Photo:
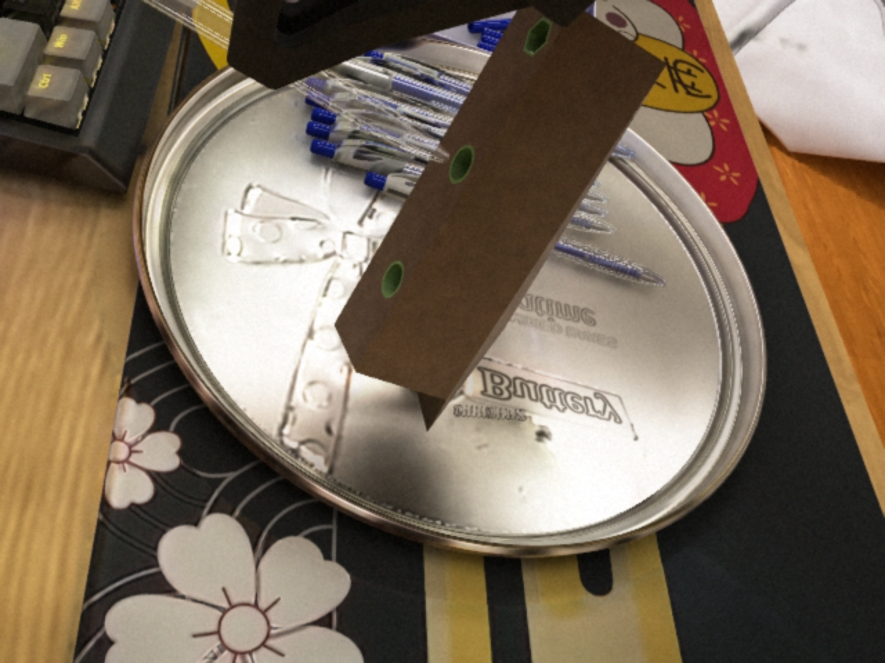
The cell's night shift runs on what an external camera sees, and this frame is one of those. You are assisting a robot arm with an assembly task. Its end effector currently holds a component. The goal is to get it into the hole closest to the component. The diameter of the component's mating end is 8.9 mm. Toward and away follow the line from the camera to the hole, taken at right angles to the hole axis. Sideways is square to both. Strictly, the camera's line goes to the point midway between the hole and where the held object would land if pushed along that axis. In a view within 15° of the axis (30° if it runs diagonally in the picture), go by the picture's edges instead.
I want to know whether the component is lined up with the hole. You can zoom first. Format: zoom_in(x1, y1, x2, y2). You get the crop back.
zoom_in(330, 60, 500, 230)
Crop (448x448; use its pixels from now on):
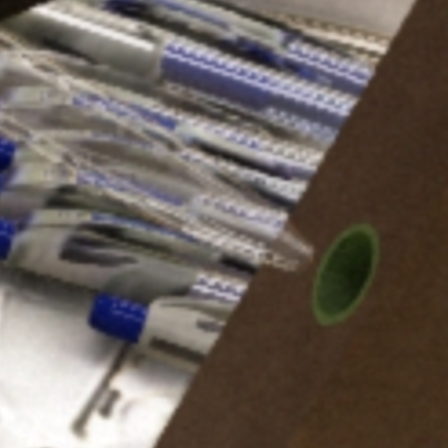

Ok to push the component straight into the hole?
Not yet. Tilt the component's back end 4° down in the image, pivoting on its leading end. Shift the component 2.4 mm farther from the camera. Then slide it straight in.
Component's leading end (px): [304, 259]
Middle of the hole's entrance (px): [344, 274]
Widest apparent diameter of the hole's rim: 92 px
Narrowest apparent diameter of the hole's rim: 44 px
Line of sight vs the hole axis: 61°
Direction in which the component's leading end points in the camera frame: [0.77, 0.36, 0.53]
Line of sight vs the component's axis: 63°

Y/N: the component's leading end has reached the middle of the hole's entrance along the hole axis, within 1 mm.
No
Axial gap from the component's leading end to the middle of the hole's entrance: 6.8 mm
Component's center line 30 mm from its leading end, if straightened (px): [72, 149]
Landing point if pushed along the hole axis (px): [353, 282]
